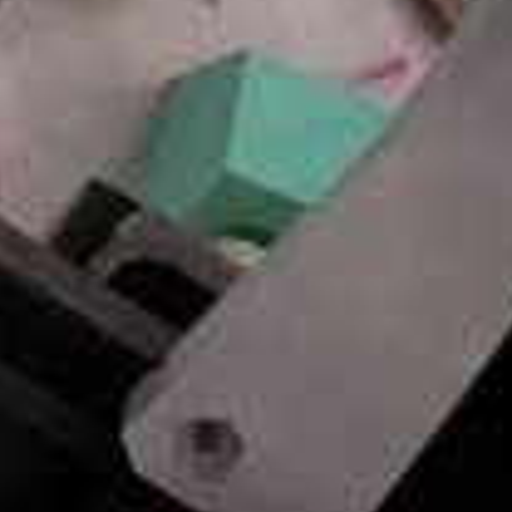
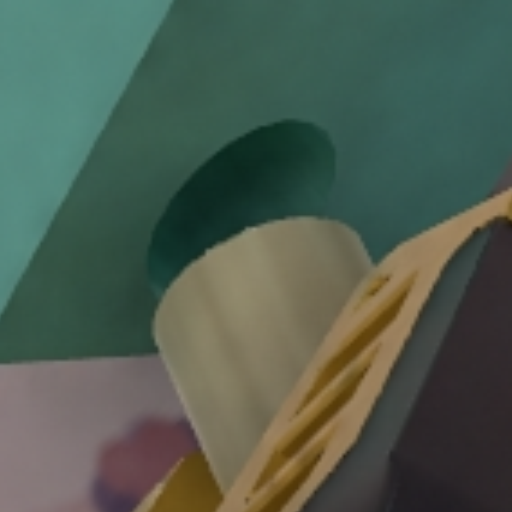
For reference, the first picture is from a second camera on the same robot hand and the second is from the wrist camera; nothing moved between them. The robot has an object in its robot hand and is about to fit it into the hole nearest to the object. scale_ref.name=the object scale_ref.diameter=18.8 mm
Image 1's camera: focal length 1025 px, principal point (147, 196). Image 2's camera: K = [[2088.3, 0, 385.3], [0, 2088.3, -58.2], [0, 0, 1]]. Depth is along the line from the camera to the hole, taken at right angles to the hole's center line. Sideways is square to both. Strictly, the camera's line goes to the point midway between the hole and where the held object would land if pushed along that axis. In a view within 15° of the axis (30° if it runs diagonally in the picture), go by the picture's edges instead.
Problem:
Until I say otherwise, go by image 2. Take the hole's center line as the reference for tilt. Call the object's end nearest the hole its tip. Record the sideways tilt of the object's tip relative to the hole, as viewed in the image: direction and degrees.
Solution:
Right, 15°
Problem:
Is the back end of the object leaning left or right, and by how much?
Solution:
Left, 15°
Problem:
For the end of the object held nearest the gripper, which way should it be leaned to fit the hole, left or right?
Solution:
right
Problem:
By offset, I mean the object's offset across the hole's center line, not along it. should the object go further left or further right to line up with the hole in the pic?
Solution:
further right
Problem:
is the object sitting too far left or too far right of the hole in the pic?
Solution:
too far left
